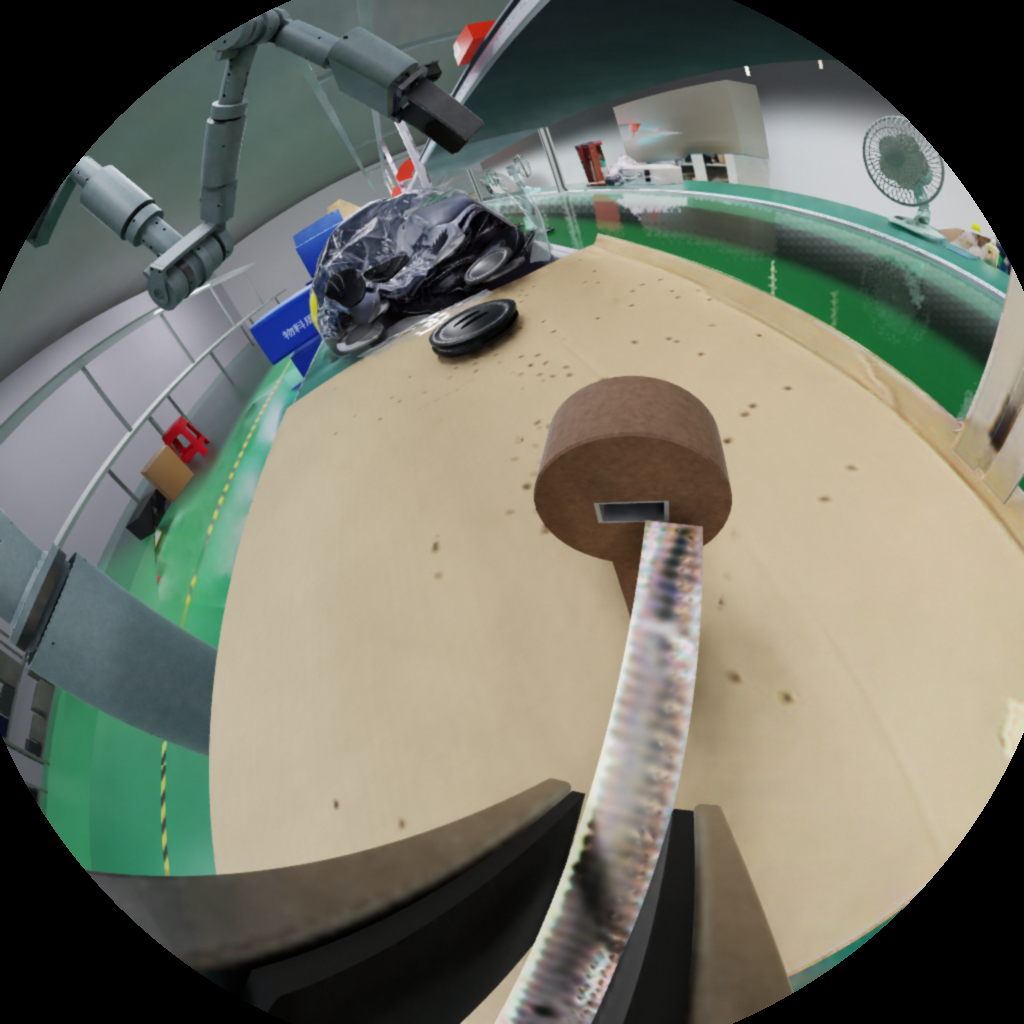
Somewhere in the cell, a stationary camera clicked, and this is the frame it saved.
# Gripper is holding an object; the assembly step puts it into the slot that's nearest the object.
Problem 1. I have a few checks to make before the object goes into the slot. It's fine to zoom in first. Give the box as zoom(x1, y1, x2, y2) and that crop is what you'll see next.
zoom(540, 400, 880, 740)
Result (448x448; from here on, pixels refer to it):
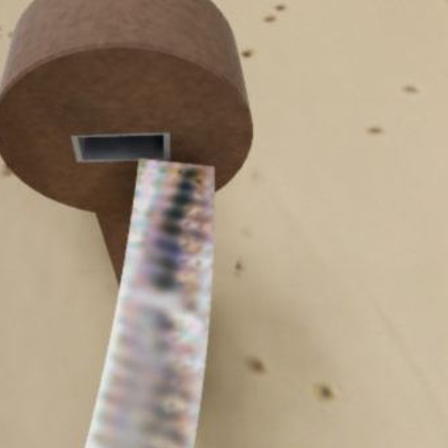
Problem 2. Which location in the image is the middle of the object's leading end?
[177, 167]
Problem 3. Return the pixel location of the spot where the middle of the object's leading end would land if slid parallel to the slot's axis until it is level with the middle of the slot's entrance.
[176, 154]
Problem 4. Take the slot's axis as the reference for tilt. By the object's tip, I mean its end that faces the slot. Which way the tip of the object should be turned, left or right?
It should be turned to the left.
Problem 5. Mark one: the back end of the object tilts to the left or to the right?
left
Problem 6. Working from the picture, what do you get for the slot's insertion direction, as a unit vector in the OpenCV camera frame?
[0.22, -0.78, 0.58]
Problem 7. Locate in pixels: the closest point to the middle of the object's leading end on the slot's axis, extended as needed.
[121, 160]
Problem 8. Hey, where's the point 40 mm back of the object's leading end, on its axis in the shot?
[141, 429]
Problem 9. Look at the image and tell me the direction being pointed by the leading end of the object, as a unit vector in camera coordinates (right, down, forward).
[0.30, -0.77, 0.56]
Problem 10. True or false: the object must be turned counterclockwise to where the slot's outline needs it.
False
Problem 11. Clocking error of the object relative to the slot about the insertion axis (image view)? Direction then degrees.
CCW 2 deg
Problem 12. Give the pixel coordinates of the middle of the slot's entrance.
[121, 148]
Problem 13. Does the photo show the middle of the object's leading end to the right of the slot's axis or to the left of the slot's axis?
right
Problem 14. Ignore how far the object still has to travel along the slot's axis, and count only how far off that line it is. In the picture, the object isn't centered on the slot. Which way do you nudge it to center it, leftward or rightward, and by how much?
Leftward, 8.9 mm
